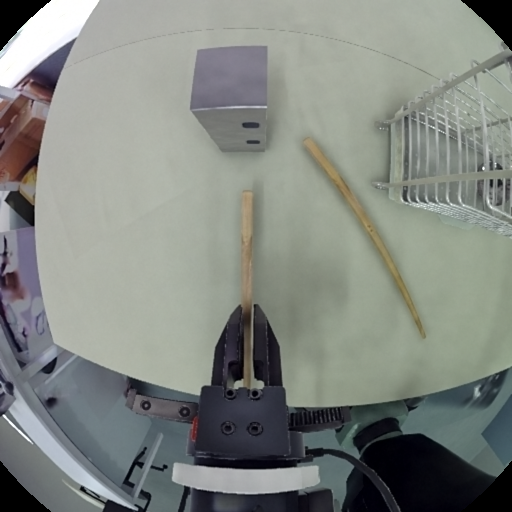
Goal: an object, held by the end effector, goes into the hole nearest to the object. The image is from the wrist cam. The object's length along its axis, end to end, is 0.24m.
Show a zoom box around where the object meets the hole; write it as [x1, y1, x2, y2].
[160, 100, 310, 250]
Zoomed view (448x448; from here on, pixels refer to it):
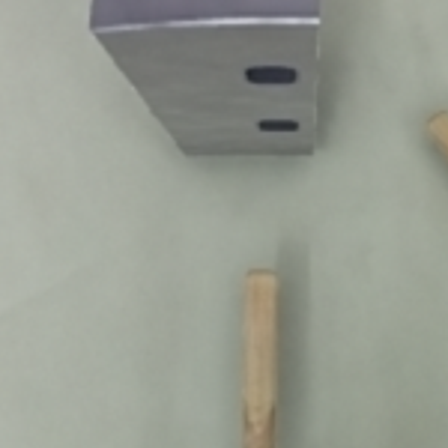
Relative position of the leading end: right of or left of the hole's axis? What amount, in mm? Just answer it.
Left, 3.0 mm
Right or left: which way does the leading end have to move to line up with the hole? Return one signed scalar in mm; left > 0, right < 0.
-3.0
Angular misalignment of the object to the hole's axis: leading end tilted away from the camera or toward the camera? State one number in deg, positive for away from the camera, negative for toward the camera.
1
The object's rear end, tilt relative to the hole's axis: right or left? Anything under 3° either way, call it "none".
none
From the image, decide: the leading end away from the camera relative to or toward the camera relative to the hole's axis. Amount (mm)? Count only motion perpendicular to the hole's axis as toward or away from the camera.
Can't tell exactly from this view: probably between 7.0 mm toward and 4.0 mm away. I'd look again from closer, or from another side.
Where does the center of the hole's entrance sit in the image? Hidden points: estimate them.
(278, 125)
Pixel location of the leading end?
(261, 270)
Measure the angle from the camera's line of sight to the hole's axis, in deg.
73°
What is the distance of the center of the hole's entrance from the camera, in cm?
16.0 cm
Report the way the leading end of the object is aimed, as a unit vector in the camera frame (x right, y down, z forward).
[0.01, -0.98, -0.19]
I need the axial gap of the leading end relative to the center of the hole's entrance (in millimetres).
34.3 mm
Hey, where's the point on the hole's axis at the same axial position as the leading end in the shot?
(275, 271)
